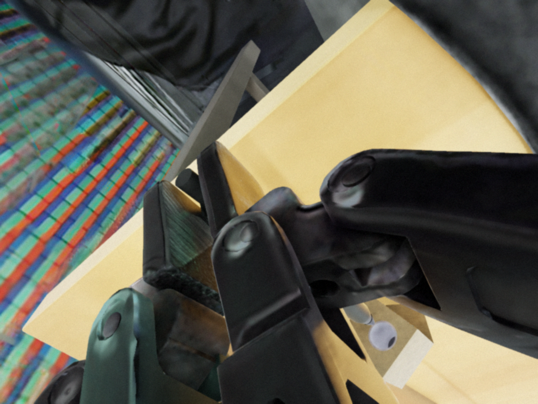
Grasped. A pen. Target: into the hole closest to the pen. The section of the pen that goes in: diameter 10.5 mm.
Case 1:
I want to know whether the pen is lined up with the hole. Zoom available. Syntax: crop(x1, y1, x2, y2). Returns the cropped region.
crop(320, 280, 420, 380)
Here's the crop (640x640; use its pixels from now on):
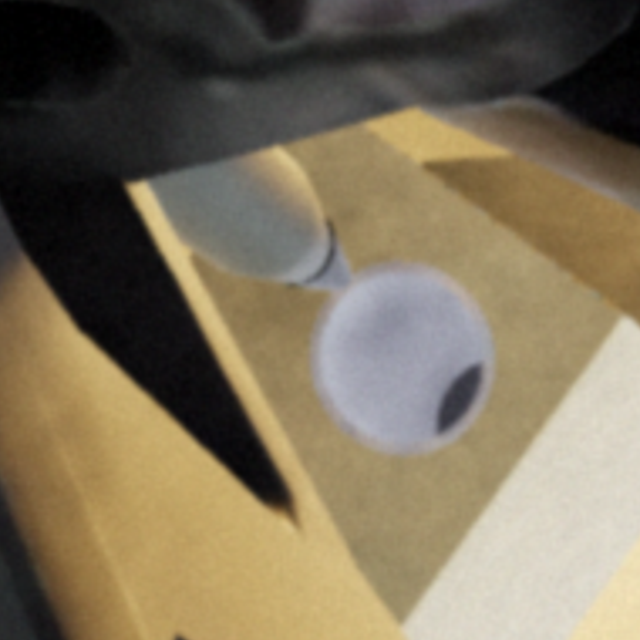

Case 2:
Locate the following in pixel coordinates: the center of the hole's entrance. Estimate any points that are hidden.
[400, 356]

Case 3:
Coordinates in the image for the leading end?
[338, 277]

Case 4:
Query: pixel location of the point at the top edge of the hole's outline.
[385, 272]

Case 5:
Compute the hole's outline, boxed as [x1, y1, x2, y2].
[319, 271, 483, 444]

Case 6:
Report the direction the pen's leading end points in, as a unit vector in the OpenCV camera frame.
[0.56, 0.50, 0.66]

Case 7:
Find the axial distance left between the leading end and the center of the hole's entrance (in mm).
10

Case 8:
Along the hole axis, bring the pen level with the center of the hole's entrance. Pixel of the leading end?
[380, 307]

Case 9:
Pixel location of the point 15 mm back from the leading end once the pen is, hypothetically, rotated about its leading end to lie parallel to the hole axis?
[269, 226]

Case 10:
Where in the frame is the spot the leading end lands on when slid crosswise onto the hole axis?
[358, 327]

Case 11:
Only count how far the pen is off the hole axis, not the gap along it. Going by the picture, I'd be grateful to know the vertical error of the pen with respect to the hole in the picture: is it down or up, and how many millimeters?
Up, 4 mm

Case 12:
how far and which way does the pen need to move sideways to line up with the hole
1 mm right

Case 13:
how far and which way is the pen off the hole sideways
1 mm left
